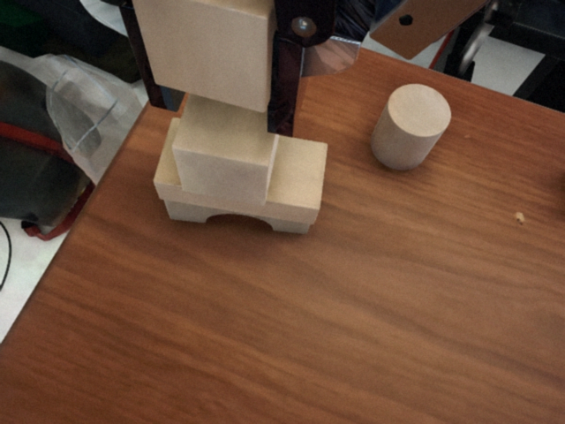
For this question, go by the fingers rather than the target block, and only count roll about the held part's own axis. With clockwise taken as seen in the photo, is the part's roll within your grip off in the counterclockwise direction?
No
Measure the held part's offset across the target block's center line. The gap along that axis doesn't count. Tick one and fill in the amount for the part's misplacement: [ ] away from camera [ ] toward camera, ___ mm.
Away from camera, 1.6 mm
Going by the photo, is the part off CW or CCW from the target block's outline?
It's off 6.1° CW.
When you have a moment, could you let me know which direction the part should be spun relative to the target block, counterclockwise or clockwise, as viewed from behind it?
Counterclockwise
